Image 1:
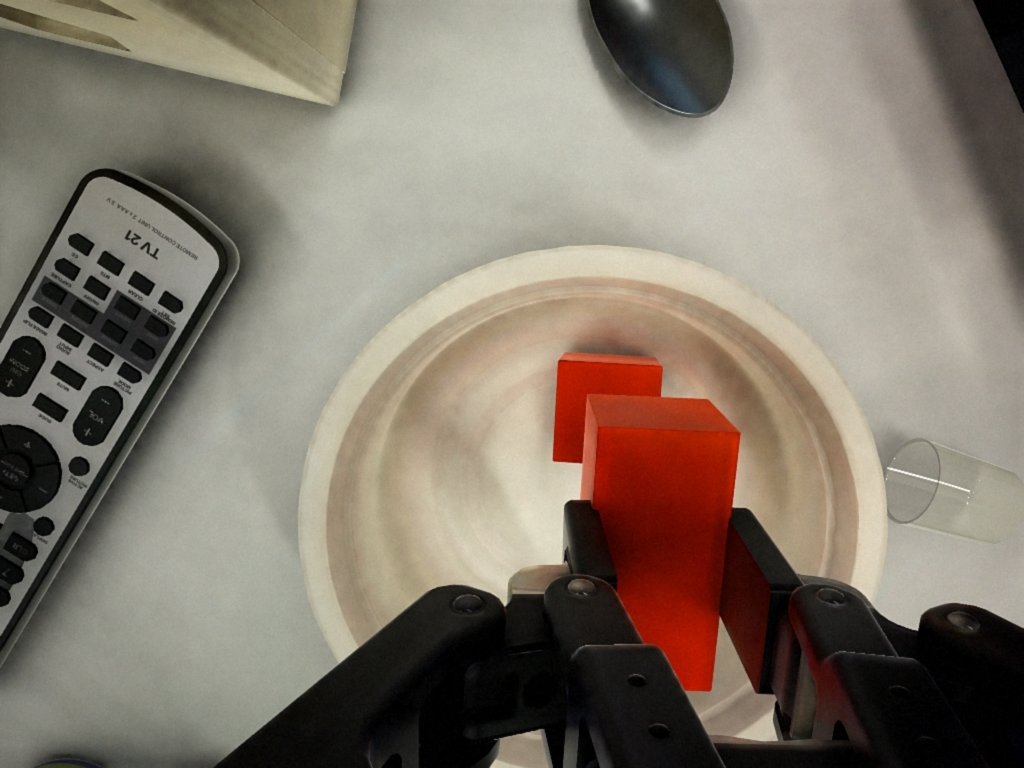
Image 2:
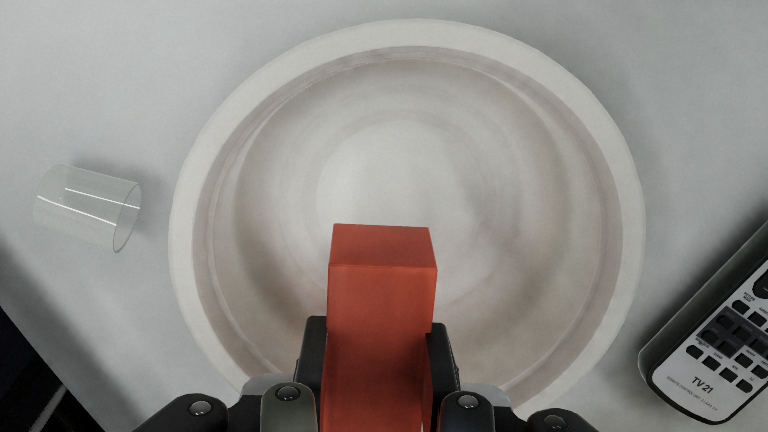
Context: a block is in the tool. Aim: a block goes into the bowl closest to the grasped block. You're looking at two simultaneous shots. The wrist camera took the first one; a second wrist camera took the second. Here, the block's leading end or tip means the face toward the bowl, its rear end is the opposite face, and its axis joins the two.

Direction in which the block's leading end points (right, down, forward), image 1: [0.01, -0.22, 0.98]

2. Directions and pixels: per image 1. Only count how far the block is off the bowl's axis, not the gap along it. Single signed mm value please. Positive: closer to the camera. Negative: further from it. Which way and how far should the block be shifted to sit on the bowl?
-9

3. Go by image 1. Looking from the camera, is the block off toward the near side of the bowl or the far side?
Near side
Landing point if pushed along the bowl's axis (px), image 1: (633, 501)
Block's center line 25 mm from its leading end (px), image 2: (376, 354)
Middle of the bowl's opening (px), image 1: (588, 544)
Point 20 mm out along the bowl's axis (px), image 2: (415, 294)
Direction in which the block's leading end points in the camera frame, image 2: [-0.02, -0.37, 0.93]
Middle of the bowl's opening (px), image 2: (410, 264)
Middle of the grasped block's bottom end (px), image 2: (375, 310)
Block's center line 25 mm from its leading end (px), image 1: (654, 557)

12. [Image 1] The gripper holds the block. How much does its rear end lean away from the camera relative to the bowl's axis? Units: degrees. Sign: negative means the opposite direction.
1
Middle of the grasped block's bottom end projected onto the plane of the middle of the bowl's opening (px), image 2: (374, 297)
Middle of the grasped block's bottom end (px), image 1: (637, 513)
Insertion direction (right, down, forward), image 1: [0.03, -0.20, 0.98]
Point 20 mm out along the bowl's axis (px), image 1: (594, 578)
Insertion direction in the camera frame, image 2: [-0.04, -0.38, 0.92]
